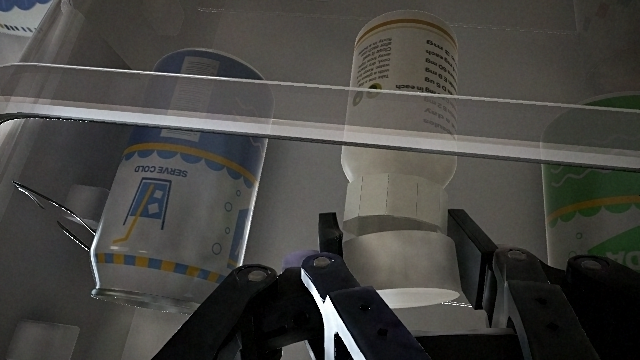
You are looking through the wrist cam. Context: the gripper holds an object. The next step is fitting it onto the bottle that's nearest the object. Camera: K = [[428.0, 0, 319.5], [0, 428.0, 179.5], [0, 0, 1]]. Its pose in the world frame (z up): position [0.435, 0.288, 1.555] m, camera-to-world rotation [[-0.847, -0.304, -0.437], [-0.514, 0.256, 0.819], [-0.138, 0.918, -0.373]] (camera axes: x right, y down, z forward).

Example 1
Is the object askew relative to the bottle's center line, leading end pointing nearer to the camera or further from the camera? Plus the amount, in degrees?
further, 2°
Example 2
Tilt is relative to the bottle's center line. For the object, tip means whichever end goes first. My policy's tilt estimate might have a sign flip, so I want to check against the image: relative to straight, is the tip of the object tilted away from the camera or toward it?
The tip is tilted away from the camera.
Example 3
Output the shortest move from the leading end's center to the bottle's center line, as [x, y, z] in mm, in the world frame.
[3.9, -3.8, 0.0]
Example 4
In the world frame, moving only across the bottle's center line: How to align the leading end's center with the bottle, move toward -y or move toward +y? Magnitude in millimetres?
-y, 3.8 mm
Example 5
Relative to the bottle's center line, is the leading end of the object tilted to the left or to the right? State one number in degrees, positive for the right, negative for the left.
-10
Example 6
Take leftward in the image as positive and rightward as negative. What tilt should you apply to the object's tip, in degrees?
-10°
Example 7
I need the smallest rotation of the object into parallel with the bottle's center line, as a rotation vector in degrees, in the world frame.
[-8, 7, 0]
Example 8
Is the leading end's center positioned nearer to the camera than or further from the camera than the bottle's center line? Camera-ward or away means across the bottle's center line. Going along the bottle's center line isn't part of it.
further
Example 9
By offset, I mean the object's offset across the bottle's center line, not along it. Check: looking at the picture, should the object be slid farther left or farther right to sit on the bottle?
Farther left
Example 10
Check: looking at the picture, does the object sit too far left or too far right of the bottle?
Too far right
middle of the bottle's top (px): (392, 232)
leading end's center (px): (393, 248)
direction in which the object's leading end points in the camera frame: [-0.03, -0.90, 0.43]
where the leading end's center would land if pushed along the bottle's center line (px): (394, 236)
